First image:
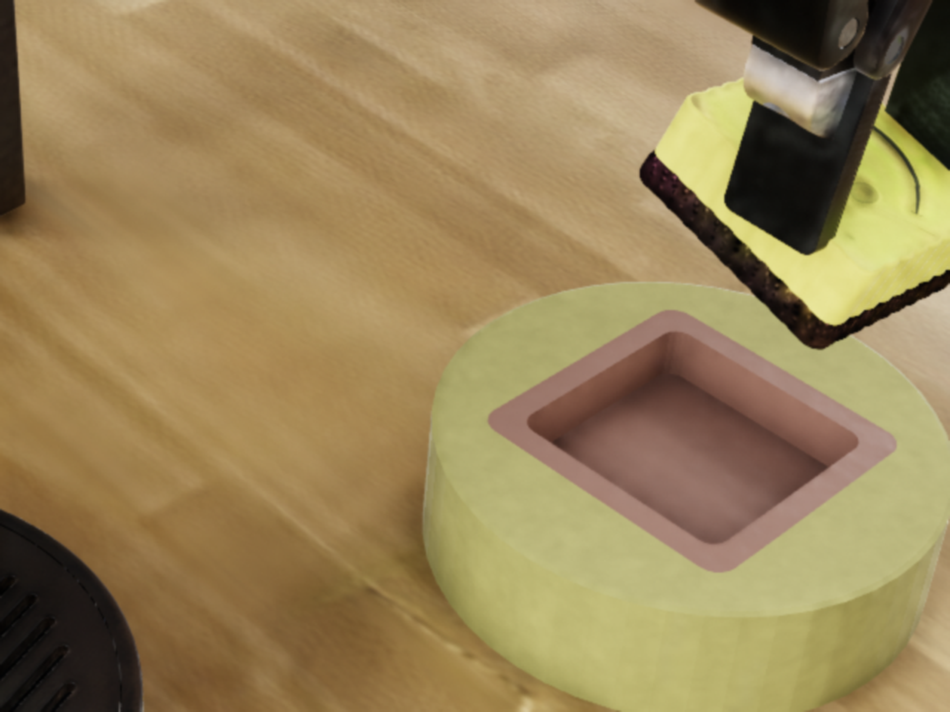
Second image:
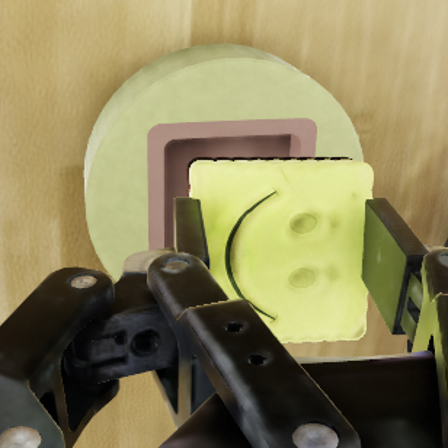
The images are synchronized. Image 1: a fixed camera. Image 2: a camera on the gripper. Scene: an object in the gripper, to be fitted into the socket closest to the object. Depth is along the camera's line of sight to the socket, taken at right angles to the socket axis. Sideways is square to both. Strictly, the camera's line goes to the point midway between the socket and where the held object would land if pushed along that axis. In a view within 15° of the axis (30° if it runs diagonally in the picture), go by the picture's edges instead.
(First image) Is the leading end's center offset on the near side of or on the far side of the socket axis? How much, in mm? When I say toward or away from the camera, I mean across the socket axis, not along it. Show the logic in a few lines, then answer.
The first image: leading end at (794, 230), socket at (693, 431)
The second image: leading end at (271, 242), socket at (232, 202)
Let g be the gap along the axis, d the offset away from the first image's camera, and s the offset to the right in the first image
s ≈ 12.7 mm
In the first image it looks 43.2 mm out along the axis: 0.79 g + 0.62 d - 0.01 s = 43.2
In the second image it looks 4.4 mm across the axis (right is positive): -1.0 d - 0.05 s = 4.4
Solving: g = 58.8 mm, d = -5.0 mm
So: near side, 5.0 mm

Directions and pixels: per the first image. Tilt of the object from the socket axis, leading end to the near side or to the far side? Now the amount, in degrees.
far side, 3°

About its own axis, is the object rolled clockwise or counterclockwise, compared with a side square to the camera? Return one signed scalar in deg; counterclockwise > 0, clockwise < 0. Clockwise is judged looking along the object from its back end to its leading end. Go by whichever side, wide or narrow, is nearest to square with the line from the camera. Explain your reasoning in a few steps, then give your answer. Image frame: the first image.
Across its leading end, its midline runs from (707, 145) to (885, 319)
Square to the camera, that would run from (687, 158) to (903, 303)
So it's rolled about 19° clockwise
So: -19

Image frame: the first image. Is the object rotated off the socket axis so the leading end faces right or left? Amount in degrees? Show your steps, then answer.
Leading end at (794, 230)
10 mm back along its center line: (819, 195)
If it were straight, that would be at (803, 188)
The difference has a component of 16.7 px right
At about 5.11 px/mm, that's 16.7 / 5.11 = 3.3 mm
Its back end leans asin(3.3 / 10) = 19° that way, so its leading end points left
So: left, 19°

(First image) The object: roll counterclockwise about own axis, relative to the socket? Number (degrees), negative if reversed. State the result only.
-1

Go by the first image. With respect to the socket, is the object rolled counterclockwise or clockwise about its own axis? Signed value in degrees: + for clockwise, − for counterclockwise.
1

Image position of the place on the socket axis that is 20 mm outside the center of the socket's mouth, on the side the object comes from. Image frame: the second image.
(244, 224)

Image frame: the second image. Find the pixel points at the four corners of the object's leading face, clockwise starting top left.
(185, 156), (354, 156), (348, 320), (186, 325)

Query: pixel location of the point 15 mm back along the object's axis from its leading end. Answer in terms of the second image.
(279, 252)

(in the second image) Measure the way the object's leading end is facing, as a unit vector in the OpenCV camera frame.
[0.00, -0.12, 0.99]

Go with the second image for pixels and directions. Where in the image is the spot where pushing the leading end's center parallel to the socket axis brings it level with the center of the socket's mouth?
(227, 170)

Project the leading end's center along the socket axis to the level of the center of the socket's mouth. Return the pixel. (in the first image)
(748, 456)

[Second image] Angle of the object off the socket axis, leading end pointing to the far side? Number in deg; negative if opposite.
19

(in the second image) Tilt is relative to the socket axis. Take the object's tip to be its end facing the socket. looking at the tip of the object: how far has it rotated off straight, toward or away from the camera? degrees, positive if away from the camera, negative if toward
+19°
